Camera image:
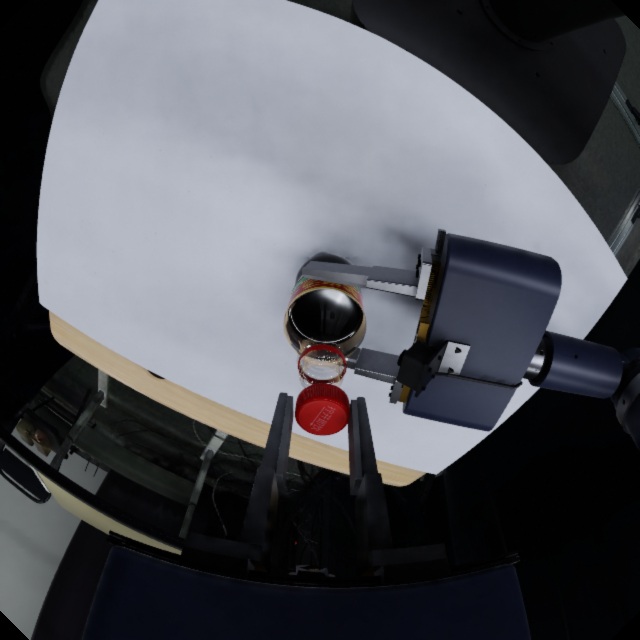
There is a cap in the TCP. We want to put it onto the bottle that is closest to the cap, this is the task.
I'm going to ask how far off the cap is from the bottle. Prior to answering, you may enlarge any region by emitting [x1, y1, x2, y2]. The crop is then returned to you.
[280, 360, 380, 460]
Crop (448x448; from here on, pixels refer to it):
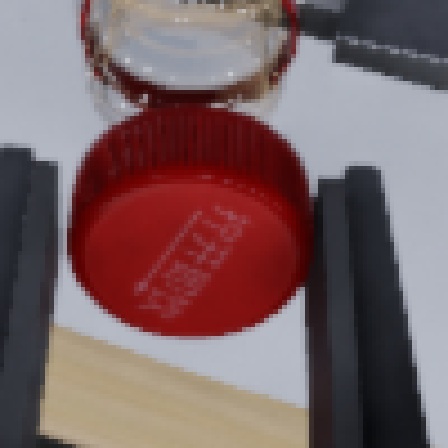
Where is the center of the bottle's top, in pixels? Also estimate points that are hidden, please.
[184, 92]
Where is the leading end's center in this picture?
[192, 195]
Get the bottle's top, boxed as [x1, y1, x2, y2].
[88, 18, 280, 158]
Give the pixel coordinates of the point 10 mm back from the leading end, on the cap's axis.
[190, 248]
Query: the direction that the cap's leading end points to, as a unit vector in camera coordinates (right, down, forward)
[0.03, -0.42, 0.91]
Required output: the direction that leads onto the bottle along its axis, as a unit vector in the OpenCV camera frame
[0.05, -0.51, 0.86]
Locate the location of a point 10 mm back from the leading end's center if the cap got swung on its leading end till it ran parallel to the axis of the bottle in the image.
[188, 254]
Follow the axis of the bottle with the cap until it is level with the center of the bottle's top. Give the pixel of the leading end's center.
[196, 123]
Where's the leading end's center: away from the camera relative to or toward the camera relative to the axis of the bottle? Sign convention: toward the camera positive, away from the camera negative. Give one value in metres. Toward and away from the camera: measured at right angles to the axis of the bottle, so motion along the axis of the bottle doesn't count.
-0.0057
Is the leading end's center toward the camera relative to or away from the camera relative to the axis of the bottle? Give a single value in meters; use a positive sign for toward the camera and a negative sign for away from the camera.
-0.0057
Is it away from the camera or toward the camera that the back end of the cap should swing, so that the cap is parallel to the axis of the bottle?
away
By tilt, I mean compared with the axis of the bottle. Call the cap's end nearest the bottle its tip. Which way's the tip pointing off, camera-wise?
Away from the camera.
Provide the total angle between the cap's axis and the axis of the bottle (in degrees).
6.5°
